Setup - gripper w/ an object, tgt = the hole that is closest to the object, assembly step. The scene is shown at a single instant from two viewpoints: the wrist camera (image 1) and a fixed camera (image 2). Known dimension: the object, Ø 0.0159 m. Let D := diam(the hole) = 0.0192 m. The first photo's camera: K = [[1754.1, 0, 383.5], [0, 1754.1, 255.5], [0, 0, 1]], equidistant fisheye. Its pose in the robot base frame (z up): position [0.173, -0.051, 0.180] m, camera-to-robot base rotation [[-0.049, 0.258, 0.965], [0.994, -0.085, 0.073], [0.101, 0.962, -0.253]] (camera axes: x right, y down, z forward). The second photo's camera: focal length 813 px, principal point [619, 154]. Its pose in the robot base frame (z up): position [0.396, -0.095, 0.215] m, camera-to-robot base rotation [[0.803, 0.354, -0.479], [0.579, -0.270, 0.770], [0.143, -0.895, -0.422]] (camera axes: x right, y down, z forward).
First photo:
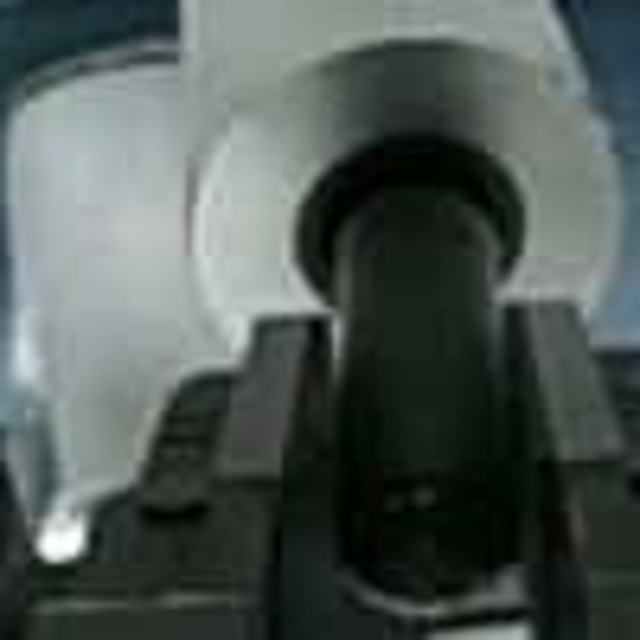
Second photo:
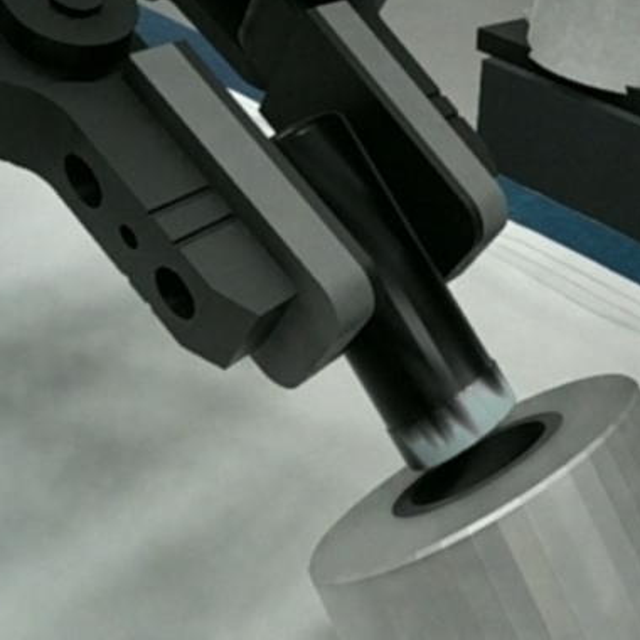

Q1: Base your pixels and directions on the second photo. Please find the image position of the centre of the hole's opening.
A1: [479, 460]
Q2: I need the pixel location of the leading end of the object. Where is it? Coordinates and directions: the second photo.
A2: [464, 432]
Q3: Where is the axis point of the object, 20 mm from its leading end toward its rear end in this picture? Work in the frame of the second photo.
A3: [385, 300]
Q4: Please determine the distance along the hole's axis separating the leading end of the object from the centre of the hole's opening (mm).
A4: 4
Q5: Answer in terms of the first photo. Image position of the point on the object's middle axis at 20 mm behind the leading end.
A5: [421, 372]
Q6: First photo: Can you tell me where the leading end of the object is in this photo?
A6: [416, 253]
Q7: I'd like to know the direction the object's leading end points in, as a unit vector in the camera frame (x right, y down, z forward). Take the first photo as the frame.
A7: [-0.01, -0.54, 0.84]
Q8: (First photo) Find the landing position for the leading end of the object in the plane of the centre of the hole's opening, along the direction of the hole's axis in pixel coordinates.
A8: [412, 231]
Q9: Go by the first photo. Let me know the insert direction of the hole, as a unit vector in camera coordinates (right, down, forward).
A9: [-0.11, -0.54, 0.84]
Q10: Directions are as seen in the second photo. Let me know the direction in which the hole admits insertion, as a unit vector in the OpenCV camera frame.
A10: [0.43, 0.90, -0.01]
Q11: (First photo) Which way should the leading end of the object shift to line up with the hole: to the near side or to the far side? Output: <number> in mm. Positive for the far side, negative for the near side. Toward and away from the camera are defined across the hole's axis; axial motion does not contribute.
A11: 0
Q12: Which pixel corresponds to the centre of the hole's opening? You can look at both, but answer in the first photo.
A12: [410, 235]
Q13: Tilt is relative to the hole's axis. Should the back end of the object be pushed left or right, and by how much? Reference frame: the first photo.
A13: Right, 6°
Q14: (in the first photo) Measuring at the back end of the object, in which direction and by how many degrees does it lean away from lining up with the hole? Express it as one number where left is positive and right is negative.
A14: +6°
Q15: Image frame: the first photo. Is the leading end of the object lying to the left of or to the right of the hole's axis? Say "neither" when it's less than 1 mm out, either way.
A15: neither
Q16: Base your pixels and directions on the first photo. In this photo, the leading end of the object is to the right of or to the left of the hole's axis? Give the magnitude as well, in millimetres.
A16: 0 mm
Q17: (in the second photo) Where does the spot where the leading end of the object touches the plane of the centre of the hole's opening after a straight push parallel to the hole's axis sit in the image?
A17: [477, 460]
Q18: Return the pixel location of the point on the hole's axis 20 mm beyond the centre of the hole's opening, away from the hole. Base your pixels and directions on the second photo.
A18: [412, 321]
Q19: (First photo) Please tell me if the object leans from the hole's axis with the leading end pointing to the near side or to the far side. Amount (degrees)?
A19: 1° to the far side
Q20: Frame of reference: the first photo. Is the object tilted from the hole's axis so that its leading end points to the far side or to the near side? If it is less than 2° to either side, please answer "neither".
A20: neither
